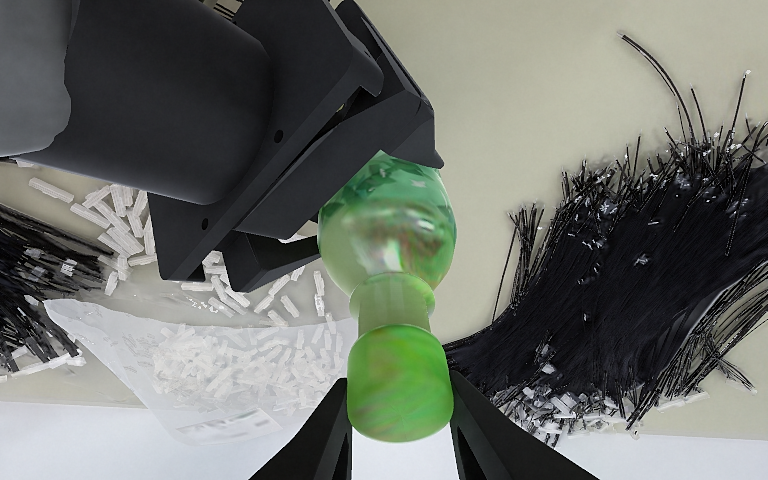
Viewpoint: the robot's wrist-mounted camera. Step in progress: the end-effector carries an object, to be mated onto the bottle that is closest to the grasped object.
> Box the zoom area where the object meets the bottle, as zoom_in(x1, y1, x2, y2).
zoom_in(320, 270, 490, 440)
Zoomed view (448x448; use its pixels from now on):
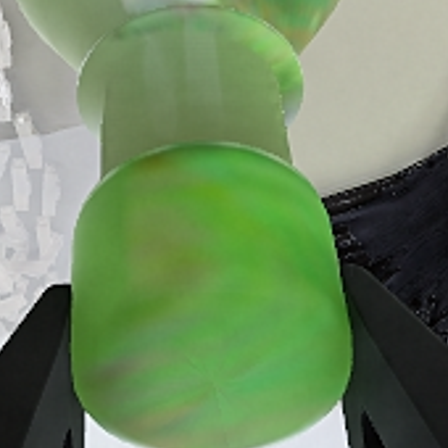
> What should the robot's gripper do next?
Swing the object's tail end 6 deg away from the camera, pivoting on its leading end. Move the object 1 mm away from the camera. Then slide it straight on.
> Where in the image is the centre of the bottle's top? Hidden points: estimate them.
[198, 198]
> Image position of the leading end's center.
[201, 233]
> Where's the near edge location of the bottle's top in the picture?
[194, 131]
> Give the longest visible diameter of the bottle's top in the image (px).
197 px
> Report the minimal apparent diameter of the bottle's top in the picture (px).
124 px
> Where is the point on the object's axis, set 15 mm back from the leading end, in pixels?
[210, 345]
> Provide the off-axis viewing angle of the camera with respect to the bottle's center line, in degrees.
52 deg
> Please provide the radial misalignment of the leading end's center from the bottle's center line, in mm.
1 mm
